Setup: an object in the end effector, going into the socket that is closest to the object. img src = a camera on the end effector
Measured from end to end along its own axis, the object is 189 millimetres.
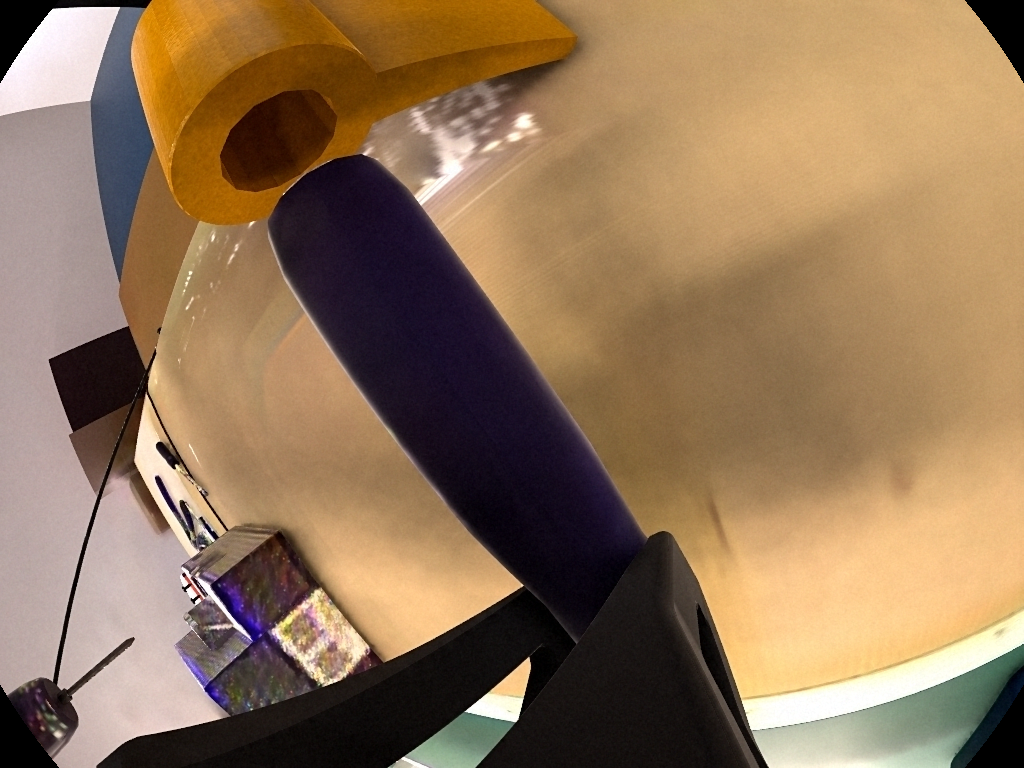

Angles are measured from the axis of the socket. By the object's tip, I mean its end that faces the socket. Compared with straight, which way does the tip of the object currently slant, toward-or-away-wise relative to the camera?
Toward the camera
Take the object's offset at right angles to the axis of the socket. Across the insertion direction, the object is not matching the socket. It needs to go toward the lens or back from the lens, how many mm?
Back from the lens, 6.9 mm.
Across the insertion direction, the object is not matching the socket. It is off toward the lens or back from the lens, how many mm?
Toward the lens, 6.9 mm.
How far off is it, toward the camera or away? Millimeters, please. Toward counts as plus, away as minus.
+6.9 mm
